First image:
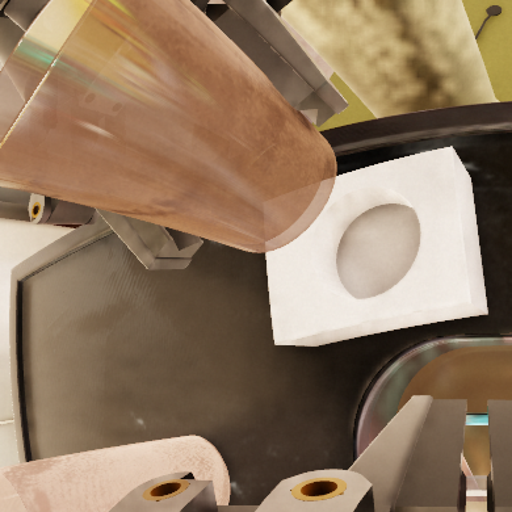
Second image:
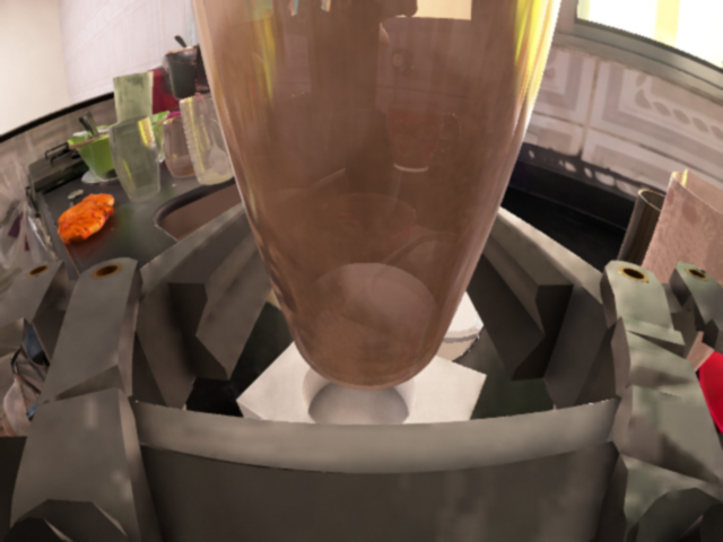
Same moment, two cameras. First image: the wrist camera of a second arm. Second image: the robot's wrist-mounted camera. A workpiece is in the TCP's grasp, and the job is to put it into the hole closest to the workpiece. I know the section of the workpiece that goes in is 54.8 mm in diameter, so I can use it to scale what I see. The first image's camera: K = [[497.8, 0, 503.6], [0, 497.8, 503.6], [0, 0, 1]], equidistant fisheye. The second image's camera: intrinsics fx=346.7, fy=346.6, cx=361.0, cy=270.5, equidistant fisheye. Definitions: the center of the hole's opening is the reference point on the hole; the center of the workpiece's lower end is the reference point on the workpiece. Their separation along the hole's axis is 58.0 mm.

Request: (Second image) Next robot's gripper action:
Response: Swing the workpiece's rear end 9° to the far side, pivoting on its leading end. Move the workpiece 2.7 mm left and 12.9 mm to the far side. Then slide it straight in.
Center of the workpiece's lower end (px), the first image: [281, 192]
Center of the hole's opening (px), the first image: [363, 241]
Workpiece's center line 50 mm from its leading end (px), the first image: [189, 136]
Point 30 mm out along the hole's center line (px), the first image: [335, 226]
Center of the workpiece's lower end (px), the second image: [367, 325]
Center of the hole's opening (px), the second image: [359, 388]
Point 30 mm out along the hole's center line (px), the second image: [359, 349]
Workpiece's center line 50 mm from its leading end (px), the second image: [371, 204]
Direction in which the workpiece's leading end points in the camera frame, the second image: [0.00, 0.70, 0.72]
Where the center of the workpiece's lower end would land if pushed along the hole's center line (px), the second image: [363, 410]
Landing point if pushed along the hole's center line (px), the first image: [345, 227]
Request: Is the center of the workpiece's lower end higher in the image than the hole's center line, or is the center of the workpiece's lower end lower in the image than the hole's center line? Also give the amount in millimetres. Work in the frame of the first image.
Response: Higher, 8.9 mm
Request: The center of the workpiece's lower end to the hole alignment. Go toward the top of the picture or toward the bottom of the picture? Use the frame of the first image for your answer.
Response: Down
